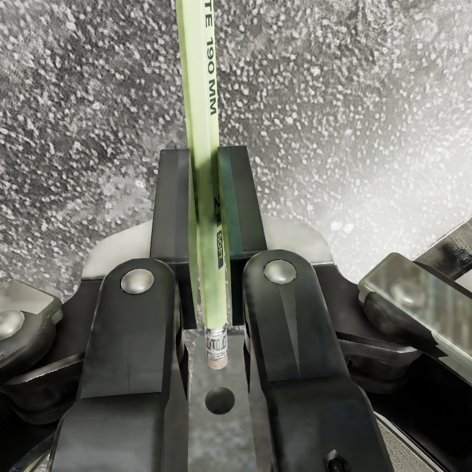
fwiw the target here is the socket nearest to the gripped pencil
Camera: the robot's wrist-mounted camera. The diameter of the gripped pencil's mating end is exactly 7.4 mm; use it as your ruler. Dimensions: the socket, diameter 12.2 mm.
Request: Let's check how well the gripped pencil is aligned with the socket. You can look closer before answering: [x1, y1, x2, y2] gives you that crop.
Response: [120, 262, 330, 472]
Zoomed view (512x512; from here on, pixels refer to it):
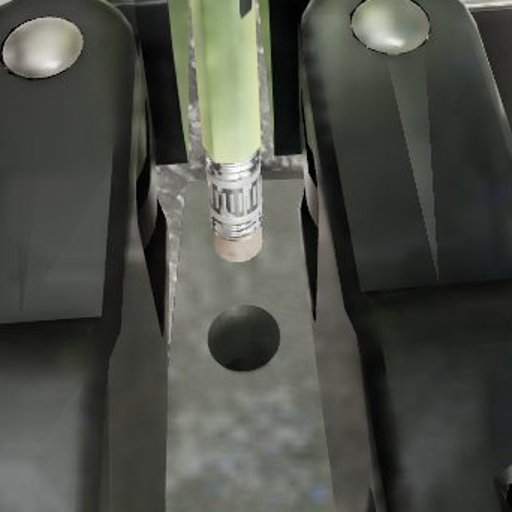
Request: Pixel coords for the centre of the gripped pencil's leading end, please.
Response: (238, 244)
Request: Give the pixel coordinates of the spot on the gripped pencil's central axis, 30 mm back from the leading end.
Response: (227, 82)
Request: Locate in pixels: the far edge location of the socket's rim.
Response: (241, 304)
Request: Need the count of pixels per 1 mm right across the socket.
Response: 6.0
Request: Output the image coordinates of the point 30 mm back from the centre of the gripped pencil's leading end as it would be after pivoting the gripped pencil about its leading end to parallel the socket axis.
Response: (226, 95)
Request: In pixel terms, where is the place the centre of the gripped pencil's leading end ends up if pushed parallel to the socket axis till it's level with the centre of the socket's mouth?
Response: (248, 375)
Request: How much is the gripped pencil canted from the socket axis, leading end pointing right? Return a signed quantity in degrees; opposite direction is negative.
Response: -1
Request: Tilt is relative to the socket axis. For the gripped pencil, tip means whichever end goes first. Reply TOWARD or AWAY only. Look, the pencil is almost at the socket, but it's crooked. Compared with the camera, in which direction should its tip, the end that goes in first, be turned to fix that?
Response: AWAY
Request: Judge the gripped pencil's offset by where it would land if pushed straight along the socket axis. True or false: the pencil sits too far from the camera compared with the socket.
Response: False
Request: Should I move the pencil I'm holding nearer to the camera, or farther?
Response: I should move it farther.
